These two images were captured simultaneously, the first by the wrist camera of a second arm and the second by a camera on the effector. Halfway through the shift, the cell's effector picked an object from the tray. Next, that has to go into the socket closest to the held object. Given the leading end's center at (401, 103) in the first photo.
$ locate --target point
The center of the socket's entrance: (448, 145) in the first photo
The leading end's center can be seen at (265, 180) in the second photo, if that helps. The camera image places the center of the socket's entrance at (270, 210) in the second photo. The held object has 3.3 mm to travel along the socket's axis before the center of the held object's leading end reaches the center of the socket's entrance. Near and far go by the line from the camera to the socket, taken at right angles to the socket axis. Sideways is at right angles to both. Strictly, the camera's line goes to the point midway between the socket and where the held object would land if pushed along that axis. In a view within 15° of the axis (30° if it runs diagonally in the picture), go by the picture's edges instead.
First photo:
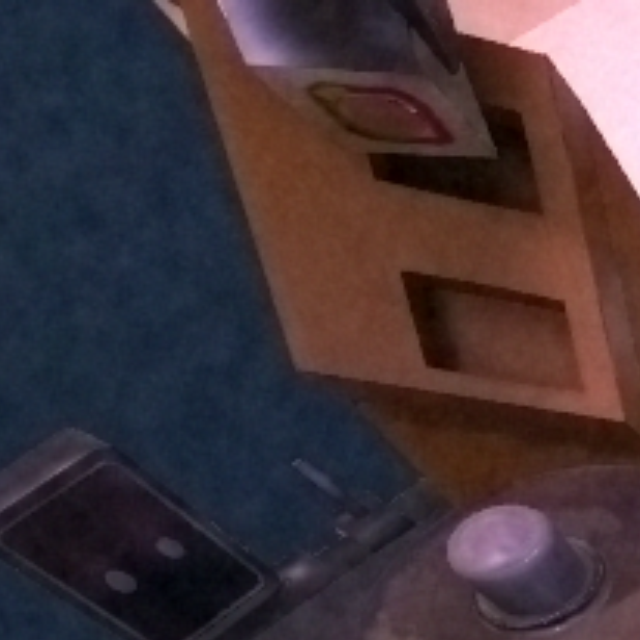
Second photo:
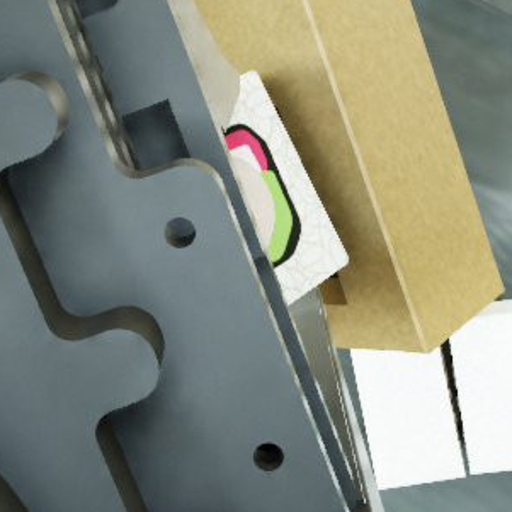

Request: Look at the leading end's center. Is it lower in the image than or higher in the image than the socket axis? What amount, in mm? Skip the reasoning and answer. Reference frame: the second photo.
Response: Higher, 5 mm

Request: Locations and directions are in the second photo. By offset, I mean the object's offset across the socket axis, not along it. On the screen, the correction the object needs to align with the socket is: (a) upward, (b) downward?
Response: (b) downward

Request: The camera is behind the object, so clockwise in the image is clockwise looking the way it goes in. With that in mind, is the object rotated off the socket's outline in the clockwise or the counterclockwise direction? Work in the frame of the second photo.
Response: It's rotated off in the counterclockwise direction.

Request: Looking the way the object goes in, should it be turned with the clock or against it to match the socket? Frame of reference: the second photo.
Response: With it

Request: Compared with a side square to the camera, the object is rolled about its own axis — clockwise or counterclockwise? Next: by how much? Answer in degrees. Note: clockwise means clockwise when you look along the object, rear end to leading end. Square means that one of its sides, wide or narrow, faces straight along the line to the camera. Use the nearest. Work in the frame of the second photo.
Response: Clockwise, 6°

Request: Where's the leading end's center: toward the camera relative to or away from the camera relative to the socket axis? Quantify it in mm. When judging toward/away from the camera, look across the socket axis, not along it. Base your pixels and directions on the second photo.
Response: Toward, 8 mm

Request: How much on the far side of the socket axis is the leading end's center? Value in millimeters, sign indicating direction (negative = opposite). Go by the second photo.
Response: -8
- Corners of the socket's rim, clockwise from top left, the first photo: (343, 67), (520, 110), (544, 217), (374, 180)
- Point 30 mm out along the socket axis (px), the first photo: (384, 80)
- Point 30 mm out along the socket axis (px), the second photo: (151, 283)
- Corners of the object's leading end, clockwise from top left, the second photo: (186, 104), (255, 68), (350, 261), (275, 281)
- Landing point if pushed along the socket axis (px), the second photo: (278, 172)
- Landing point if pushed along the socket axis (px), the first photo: (408, 110)
